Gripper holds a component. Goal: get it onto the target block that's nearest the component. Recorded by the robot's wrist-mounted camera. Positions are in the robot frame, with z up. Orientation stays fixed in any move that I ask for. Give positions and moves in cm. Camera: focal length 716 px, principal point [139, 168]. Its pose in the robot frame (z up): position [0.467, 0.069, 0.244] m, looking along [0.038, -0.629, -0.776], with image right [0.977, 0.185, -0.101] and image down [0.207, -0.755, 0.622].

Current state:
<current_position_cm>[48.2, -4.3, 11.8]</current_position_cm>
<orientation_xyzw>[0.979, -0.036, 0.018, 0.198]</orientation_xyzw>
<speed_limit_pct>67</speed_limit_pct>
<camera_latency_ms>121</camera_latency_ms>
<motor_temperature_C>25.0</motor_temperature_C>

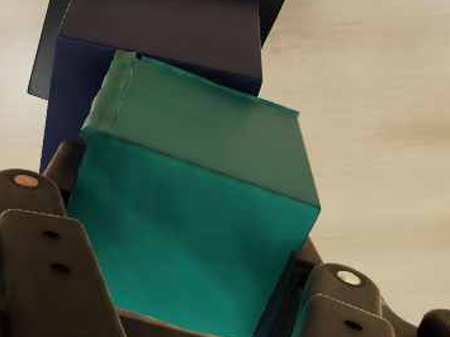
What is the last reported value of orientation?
[0.979, -0.036, 0.018, 0.198]

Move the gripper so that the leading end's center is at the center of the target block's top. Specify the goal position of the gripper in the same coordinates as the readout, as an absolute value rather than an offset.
[47.2, -4.4, 11.3]
